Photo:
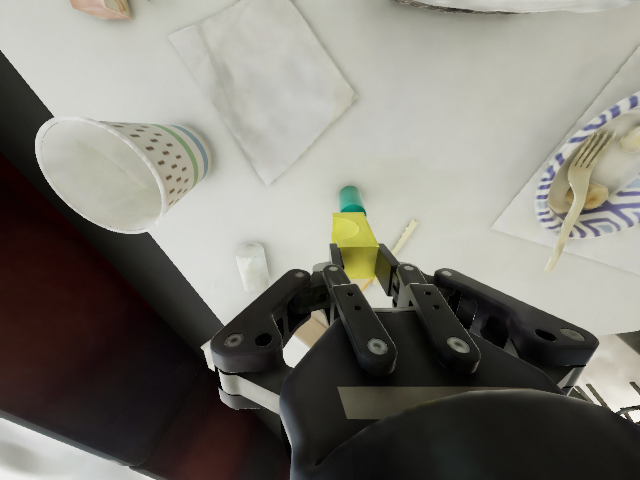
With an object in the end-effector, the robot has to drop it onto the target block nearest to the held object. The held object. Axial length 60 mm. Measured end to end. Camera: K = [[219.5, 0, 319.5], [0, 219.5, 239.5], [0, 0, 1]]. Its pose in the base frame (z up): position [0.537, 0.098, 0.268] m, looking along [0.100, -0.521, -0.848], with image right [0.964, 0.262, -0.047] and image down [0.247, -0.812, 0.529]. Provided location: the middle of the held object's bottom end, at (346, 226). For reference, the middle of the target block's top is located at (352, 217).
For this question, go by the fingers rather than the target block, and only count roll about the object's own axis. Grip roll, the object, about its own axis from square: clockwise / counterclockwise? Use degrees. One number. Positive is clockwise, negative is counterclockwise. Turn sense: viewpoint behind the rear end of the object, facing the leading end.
-1

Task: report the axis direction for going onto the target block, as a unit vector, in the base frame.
[0.00, 0.00, -1.00]

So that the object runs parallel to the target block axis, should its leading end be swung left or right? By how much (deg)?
right, 4 degrees

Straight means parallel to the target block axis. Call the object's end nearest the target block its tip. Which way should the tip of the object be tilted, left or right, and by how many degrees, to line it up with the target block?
Right, 4 degrees

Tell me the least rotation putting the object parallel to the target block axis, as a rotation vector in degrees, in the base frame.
[2, -3, 0]

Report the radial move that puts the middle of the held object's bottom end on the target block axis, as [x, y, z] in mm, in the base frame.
[6.9, 2.3, 0.0]

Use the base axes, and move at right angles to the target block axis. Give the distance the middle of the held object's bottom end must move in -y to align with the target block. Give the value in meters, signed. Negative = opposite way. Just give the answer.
-0.002

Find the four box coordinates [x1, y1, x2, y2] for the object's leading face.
[331, 212, 363, 239]

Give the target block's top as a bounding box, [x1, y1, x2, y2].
[339, 204, 366, 229]

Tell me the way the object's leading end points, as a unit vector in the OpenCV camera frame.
[-0.02, -0.51, 0.86]

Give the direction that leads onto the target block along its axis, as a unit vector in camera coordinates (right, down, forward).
[0.05, -0.53, 0.85]

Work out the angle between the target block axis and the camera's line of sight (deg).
27 degrees

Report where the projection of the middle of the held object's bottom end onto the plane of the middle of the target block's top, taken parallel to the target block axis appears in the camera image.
(345, 217)

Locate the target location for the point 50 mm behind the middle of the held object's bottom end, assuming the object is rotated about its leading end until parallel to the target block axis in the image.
(350, 257)

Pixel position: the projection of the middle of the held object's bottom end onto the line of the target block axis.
(354, 226)
